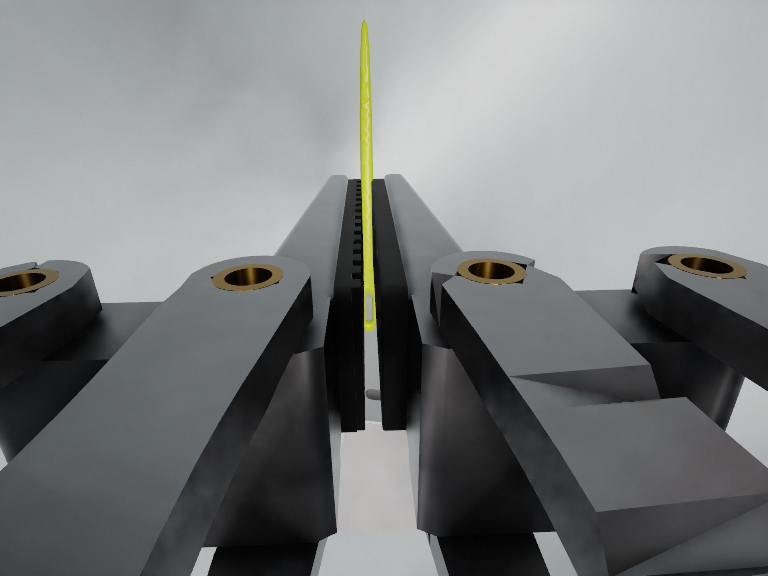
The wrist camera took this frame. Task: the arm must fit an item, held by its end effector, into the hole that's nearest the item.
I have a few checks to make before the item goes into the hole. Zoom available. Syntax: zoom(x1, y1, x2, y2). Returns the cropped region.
zoom(250, 210, 500, 460)
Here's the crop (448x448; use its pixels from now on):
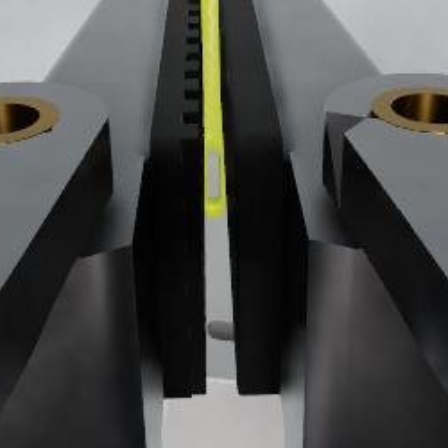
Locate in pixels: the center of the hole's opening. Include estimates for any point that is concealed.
(225,331)
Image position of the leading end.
(213,217)
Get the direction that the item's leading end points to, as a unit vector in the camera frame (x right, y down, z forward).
[0.00, 0.88, 0.47]
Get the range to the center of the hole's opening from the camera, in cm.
13.6 cm
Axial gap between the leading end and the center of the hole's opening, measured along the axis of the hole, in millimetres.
19.0 mm
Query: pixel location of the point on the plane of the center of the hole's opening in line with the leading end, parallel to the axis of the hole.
(192,314)
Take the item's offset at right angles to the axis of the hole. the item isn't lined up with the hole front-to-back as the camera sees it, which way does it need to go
forward, toward the camera
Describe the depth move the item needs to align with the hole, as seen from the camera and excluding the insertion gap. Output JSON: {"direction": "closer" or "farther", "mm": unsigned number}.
{"direction": "closer", "mm": 2.1}
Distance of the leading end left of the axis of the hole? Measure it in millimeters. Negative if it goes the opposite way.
5.7
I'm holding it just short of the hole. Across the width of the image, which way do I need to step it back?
To the right.
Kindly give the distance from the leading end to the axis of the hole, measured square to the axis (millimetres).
6.1 mm
